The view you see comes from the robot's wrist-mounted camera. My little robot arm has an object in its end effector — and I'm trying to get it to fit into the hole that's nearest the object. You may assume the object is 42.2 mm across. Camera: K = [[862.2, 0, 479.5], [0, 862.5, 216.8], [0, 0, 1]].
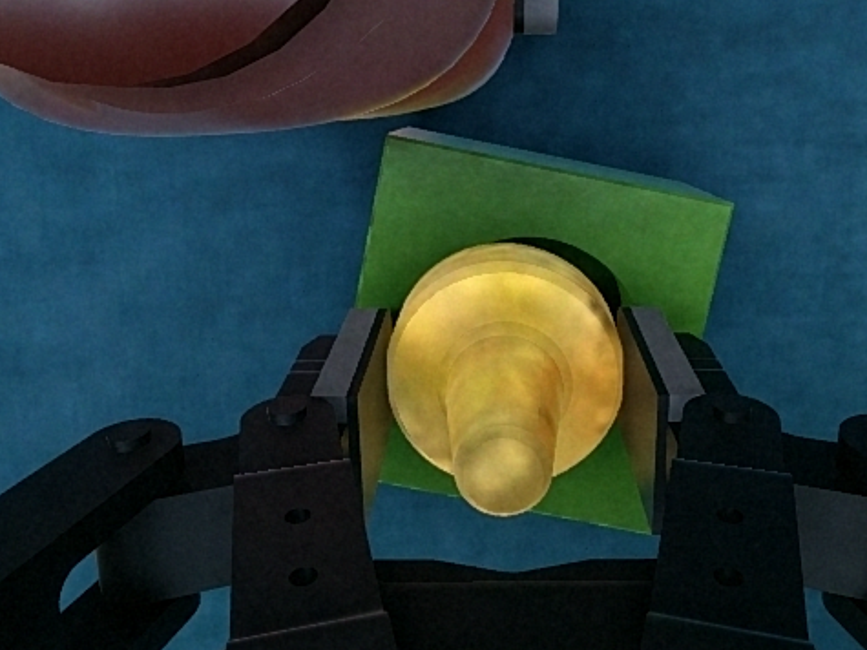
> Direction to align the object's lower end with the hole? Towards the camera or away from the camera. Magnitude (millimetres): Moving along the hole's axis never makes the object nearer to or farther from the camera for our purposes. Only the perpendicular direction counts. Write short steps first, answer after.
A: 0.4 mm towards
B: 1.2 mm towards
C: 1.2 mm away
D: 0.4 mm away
Leading end at [504, 350], hole at [527, 351]
Gap along the axis ≈ 1.5 mm
Pushed straight in, it lands at [504, 347]
Its miss has a component of 6.2 px towards the camera
Scale that way ≈ 5.12 px/mm
Offset = 6.2 / 5.12 = 1.2 mm
=> C
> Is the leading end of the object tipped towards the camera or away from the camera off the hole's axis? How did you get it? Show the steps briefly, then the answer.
If it were straight, the object would be seen about 16° from end-on
It's seen about 20° from end-on
Its tail end leans 20 - 16 = 4° away from the camera, so its leading end points towards the camera
=> towards
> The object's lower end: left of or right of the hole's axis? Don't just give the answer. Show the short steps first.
Leading end at [504, 350], hole at [527, 351]
Gap along the axis ≈ 1.5 mm
Pushed straight in, it lands at [504, 347]
Its miss has a component of 23.0 px left
Scale that way ≈ 5.28 px/mm
Offset = 23.0 / 5.28 = 4.4 mm
=> left
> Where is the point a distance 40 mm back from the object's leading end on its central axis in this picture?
[504, 447]
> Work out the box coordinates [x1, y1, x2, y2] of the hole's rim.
[414, 236, 643, 461]
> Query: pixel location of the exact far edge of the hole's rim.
[540, 461]
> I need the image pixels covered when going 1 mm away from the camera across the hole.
5.1
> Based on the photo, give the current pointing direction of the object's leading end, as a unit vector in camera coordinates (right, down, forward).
[0.03, -0.19, 0.98]
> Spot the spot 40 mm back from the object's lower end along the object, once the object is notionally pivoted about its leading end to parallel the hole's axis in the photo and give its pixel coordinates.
[509, 430]
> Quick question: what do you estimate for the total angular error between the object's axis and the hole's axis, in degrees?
4 deg
